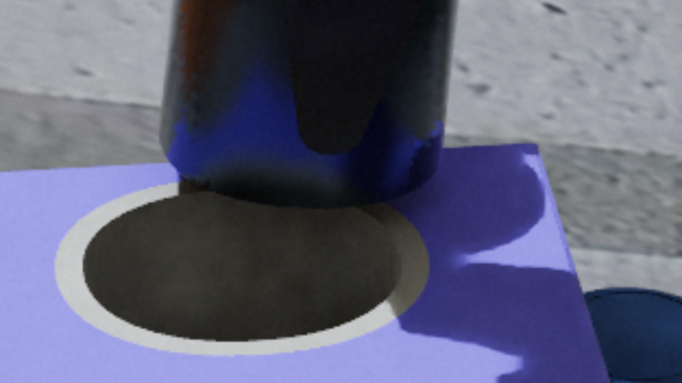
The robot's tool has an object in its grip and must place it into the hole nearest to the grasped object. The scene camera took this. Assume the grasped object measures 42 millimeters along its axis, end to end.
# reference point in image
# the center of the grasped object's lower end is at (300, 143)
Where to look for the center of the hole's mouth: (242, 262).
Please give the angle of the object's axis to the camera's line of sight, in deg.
58°
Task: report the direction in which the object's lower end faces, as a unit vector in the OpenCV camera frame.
[-0.09, 0.82, 0.56]
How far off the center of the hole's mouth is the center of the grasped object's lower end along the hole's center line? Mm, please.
6.1 mm
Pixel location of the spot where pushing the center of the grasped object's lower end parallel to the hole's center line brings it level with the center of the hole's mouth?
(300, 182)
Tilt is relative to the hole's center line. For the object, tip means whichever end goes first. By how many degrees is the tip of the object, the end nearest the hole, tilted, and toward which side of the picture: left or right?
5° to the left
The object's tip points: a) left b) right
a
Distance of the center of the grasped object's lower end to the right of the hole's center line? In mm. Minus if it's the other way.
+7.4
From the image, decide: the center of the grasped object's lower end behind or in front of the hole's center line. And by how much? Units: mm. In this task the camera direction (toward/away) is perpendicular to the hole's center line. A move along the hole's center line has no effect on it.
behind, 18.9 mm
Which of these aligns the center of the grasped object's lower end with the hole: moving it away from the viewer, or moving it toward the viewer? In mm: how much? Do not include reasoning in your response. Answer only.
toward, 18.9 mm
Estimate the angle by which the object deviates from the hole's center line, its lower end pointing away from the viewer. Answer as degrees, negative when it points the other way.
0
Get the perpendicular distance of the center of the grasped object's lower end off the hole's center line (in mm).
20.3 mm
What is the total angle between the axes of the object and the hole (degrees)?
5°
